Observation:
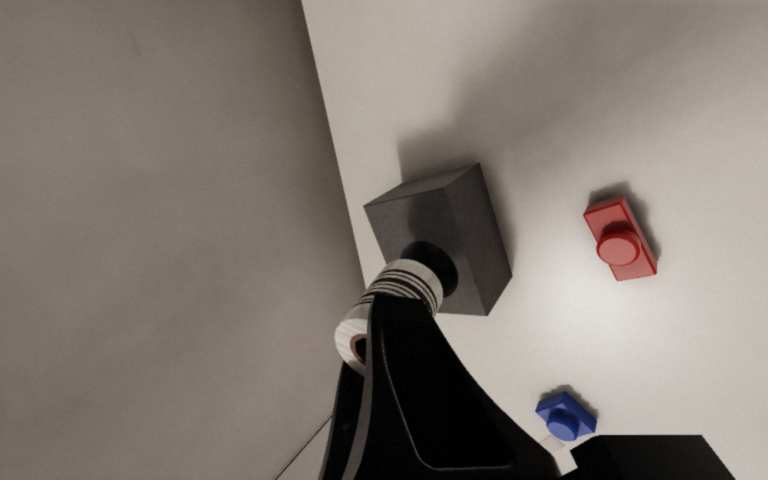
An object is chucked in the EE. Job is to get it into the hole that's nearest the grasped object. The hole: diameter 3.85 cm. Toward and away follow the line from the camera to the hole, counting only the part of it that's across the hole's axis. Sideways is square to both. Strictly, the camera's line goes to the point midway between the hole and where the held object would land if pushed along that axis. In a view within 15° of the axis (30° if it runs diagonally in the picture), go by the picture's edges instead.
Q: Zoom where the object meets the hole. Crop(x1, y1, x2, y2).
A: crop(370, 190, 520, 340)
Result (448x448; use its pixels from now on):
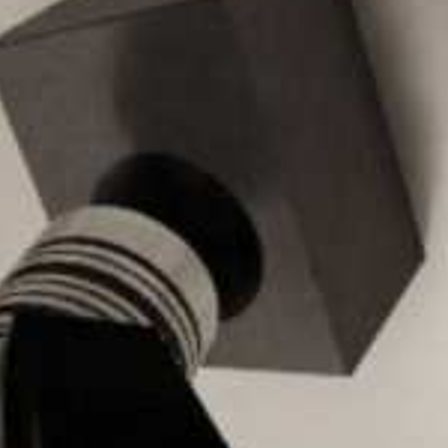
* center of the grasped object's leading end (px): x=121, y=292
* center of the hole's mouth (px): x=172, y=240
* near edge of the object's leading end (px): x=176, y=233
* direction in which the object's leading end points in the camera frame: [0.41, -0.45, 0.79]
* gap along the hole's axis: 28 mm
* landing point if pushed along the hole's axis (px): x=198, y=214
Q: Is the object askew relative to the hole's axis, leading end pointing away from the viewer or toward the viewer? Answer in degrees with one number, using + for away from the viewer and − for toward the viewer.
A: +7.9
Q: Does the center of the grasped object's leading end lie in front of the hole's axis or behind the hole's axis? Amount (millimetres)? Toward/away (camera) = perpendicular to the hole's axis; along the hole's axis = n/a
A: in front, 10 mm
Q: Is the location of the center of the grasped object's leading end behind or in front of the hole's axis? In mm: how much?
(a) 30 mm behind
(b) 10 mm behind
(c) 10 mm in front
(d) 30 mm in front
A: c
